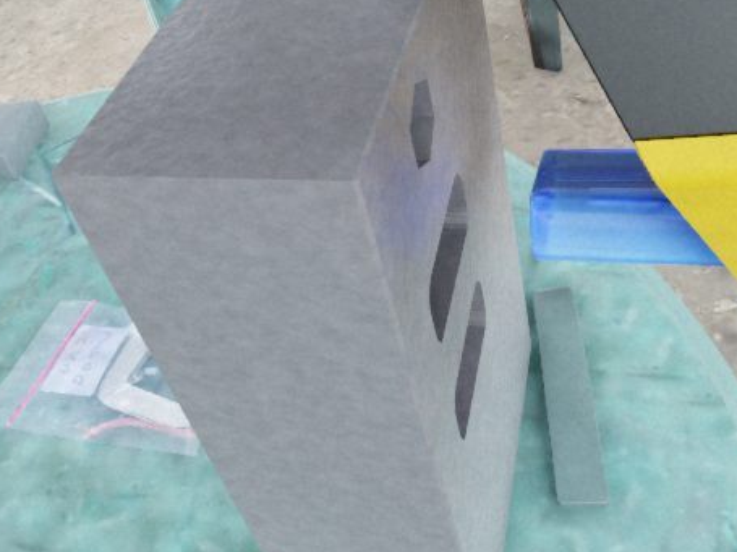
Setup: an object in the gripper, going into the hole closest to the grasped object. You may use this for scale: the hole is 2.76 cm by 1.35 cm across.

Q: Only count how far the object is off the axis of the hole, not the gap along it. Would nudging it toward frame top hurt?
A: Yes

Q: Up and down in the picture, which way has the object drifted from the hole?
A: Up
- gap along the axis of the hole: 12.6 mm
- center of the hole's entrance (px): (449, 252)
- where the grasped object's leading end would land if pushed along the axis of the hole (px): (455, 199)
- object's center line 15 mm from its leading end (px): (641, 201)
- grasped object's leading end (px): (536, 201)

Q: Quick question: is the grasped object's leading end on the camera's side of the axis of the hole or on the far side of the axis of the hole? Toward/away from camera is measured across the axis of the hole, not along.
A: far side

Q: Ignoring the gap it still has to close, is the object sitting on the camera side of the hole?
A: No

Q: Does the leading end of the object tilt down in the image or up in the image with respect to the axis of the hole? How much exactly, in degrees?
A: down, 1.6°

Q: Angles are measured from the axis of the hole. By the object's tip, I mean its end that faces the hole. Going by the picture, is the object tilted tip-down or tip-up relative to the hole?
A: tip-down

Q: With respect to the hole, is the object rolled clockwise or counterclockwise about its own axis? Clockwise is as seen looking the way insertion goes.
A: clockwise

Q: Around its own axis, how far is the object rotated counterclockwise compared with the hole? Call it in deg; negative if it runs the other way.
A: -24.6
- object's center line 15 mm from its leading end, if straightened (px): (641, 204)
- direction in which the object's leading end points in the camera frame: [-0.92, 0.03, 0.40]

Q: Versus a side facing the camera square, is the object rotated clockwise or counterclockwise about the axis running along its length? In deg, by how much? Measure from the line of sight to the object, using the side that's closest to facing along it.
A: counterclockwise, 19.0°
